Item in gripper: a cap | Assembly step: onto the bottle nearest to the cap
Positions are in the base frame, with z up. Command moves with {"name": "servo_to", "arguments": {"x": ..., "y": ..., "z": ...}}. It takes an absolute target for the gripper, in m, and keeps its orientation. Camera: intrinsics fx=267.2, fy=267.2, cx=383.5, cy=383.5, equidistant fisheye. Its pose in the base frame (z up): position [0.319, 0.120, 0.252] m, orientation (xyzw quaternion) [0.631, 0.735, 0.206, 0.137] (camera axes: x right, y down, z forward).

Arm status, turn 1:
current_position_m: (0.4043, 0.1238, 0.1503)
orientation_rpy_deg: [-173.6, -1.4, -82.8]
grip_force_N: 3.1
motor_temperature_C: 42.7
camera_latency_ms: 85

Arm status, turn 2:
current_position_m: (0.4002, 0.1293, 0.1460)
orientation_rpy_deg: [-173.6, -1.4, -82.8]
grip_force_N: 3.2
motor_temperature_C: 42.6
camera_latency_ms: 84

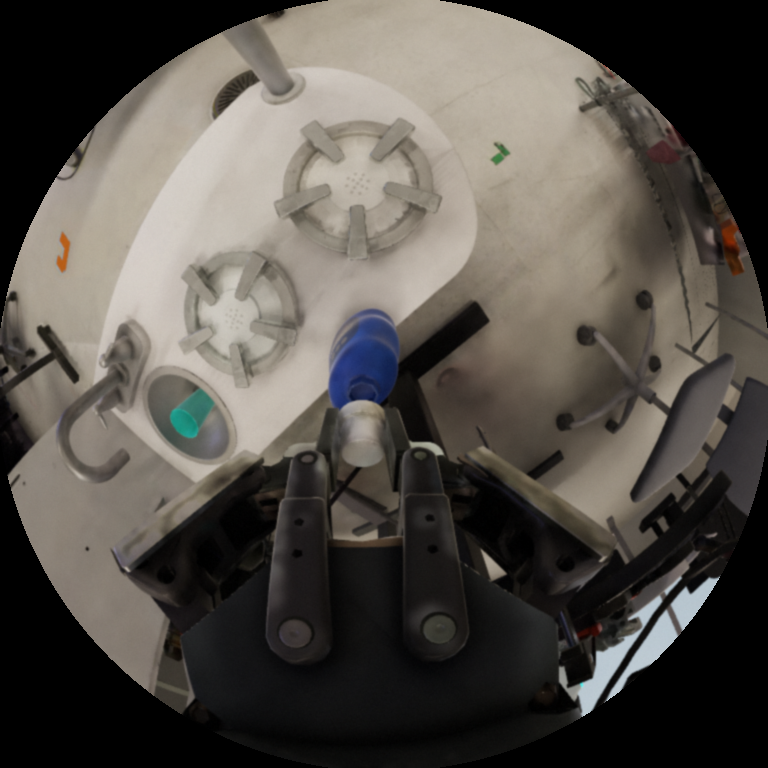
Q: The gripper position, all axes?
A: (0.4002, 0.1293, 0.1460)
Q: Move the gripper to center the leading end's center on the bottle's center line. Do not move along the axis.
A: {"name": "servo_to", "arguments": {"x": 0.4059, "y": 0.1299, "z": 0.1460}}
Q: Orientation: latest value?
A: [-173.6, -1.4, -82.8]
